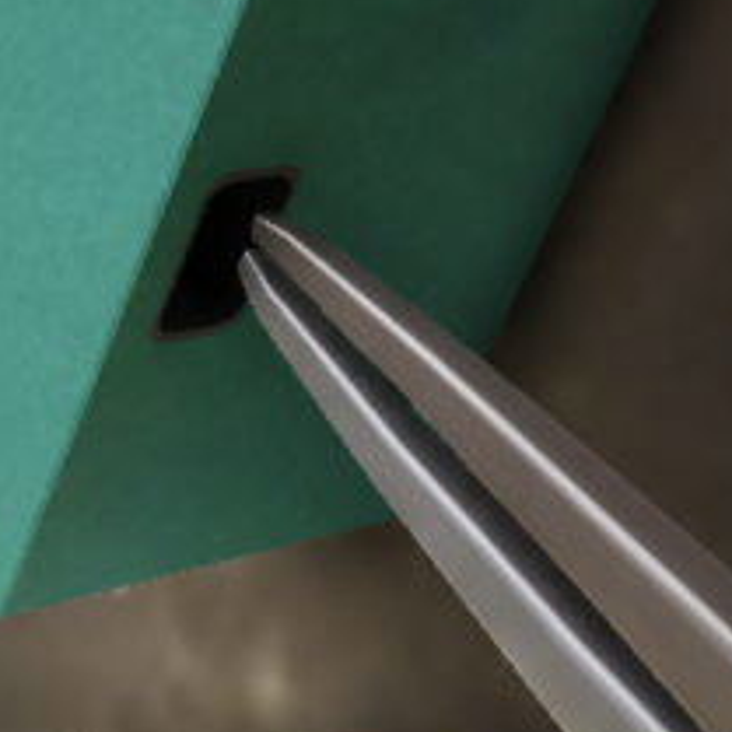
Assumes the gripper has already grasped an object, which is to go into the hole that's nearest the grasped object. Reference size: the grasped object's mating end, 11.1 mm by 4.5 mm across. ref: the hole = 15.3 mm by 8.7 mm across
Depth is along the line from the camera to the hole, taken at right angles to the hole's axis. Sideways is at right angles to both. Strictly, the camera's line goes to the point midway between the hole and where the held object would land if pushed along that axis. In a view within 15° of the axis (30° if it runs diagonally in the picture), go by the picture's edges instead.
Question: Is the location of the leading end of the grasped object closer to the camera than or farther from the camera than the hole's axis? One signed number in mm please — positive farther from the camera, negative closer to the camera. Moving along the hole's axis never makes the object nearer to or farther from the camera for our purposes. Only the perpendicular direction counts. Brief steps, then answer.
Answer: Leading end at [256, 242], hole at [225, 255]
Gap along the axis ≈ 4.7 mm
Pushed straight in, it lands at [222, 206]
Its miss has a component of 38.0 px closer to the camera
Scale that way ≈ 7.09 px/mm
Offset = 38.0 / 7.09 = 5.4 mm
Answer: -5.4

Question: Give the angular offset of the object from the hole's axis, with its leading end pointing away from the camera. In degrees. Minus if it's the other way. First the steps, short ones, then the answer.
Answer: If it were straight, the object would be seen about 57° from end-on
It's seen about 46° from end-on
Its tail end leans 57 - 46 = 11° closer to the camera, so its leading end points farther from the camera
Answer: +11

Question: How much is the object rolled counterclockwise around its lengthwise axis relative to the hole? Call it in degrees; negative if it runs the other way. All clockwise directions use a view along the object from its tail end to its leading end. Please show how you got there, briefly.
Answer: Across its leading end, its midline runs from [244, 276] to [269, 207]
Matched to the hole, that would run from [246, 276] to [267, 207]
So it's rolled about 2° clockwise
Answer: -2

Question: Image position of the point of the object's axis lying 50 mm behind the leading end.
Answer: [621, 624]

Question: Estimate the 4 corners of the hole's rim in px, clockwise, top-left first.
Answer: [215, 184], [298, 172], [235, 322], [153, 336]

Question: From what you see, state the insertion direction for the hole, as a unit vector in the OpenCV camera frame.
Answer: [-0.63, -0.62, 0.46]

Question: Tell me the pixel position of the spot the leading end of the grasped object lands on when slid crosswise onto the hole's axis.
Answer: [259, 291]
